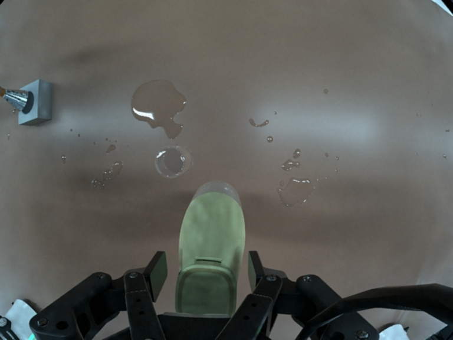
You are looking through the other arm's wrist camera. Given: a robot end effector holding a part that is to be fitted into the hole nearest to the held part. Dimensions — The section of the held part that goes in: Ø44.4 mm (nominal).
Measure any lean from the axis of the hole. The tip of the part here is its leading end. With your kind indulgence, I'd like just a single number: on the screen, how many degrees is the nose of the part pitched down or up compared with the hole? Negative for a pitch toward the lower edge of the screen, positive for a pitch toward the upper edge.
-9°
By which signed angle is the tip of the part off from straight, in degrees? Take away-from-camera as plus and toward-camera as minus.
-10°
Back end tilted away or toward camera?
away
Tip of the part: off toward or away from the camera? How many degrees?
Toward, 10°
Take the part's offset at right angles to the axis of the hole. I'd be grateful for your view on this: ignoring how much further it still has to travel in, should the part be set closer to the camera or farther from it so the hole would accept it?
closer
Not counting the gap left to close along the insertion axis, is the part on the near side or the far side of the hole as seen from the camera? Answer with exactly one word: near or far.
far
